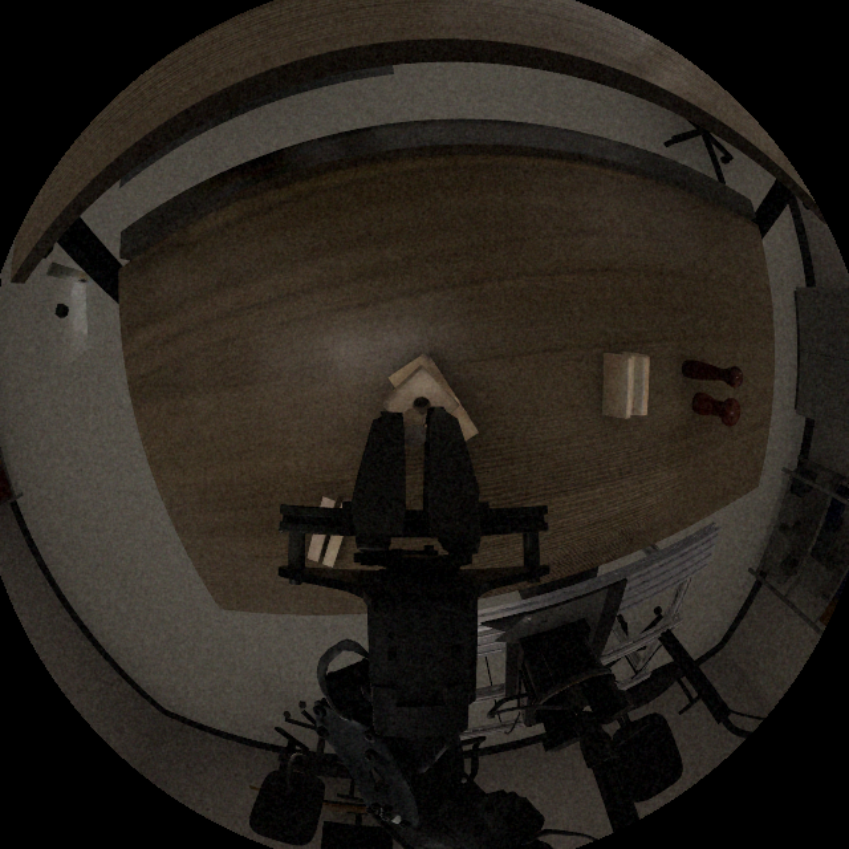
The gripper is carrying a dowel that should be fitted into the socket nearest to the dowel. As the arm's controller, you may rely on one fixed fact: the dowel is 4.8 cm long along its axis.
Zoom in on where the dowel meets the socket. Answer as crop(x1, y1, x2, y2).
crop(330, 360, 470, 500)
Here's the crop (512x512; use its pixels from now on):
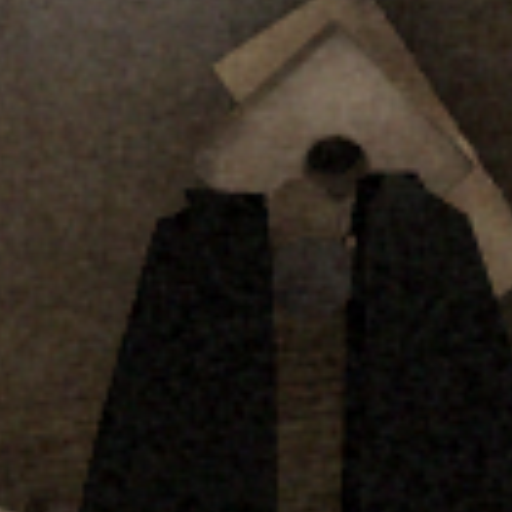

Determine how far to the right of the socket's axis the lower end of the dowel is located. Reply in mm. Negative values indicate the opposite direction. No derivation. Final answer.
-5.2

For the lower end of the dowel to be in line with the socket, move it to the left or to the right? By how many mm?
Right, 5.2 mm

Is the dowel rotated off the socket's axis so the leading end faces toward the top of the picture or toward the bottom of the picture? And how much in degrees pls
Down, 4°

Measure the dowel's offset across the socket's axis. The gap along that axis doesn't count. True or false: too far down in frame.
True

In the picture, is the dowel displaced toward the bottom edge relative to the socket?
Yes

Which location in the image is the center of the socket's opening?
(336, 168)

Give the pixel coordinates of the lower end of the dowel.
(300, 209)

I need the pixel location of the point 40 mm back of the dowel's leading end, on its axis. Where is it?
(309, 263)

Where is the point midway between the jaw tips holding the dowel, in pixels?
(311, 198)

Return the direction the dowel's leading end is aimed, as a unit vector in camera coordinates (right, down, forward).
[-0.06, -0.17, 0.98]

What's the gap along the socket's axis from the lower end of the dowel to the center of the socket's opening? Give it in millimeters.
Hard to tell when looking along the axis: about 0 to 11 mm. A side view would settle it.

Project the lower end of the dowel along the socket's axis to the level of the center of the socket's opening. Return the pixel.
(300, 206)

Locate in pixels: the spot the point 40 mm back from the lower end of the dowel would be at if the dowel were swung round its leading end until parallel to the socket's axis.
(303, 288)
